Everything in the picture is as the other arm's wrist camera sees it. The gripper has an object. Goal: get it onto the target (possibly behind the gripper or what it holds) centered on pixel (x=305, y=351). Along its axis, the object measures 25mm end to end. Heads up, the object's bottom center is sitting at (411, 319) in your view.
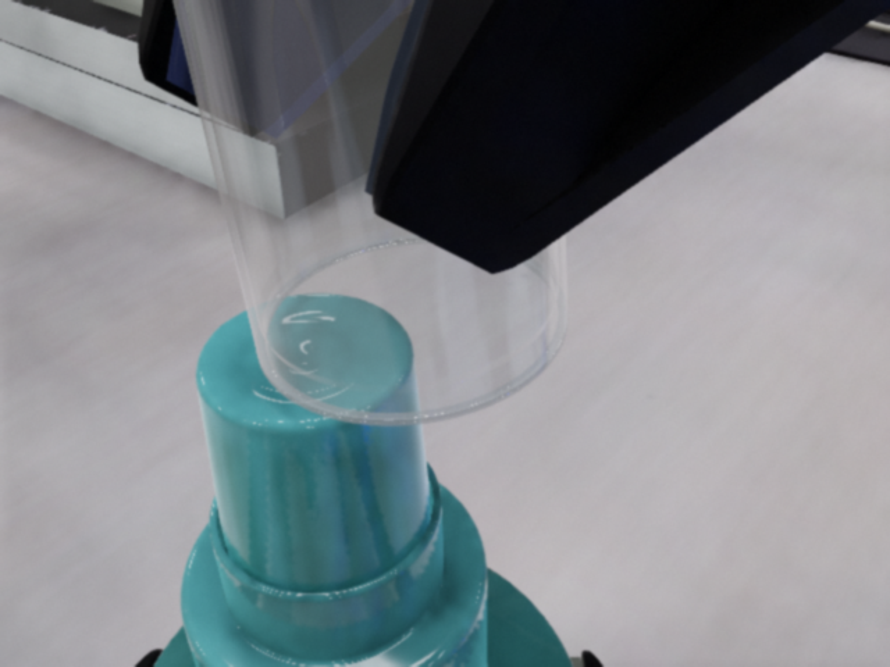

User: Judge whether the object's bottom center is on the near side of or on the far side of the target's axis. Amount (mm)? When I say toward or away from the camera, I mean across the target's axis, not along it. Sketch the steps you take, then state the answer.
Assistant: Bottom at (411, 319), target at (305, 351)
Gap along the axis ≈ 1.8 mm
Pushed straight on, it lands at (412, 340)
Its miss has a component of 2.4 px to the far side
Scale that way ≈ 9.25 px/mm
Offset = 2.4 / 9.25 = 0.3 mm
Answer: 0.3 mm to the far side

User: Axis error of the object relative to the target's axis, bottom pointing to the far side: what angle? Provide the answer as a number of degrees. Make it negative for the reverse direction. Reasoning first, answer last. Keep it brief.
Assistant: Bottom at (411, 319)
20 mm back along its center line: (370, 11)
If it were straight, that would be at (403, 11)
The difference has a component of 3.0 px to the far side
At about 6.14 px/mm, that's 3.0 / 6.14 = 0.5 mm
Its upper end leans asin(0.5 / 20) = 1° that way, so its bottom points to the near side
Answer: -1

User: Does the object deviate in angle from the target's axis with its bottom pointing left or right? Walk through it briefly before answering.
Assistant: Bottom at (411, 319)
20 mm back along its center line: (370, 11)
If it were straight, that would be at (403, 11)
The difference has a component of 31.5 px left
At about 19.16 px/mm, that's 31.5 / 19.16 = 1.6 mm
Its upper end leans asin(1.6 / 20) = 5° that way, so its bottom points right
Answer: right

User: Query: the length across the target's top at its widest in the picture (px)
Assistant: 222

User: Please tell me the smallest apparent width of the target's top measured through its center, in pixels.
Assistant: 137

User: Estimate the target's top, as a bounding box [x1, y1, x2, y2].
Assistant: [193, 289, 413, 426]

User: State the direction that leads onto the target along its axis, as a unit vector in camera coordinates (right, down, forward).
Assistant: [0.00, 0.79, 0.61]

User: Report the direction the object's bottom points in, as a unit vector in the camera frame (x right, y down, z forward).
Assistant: [0.08, 0.80, 0.60]

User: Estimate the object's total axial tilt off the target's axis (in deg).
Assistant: 5
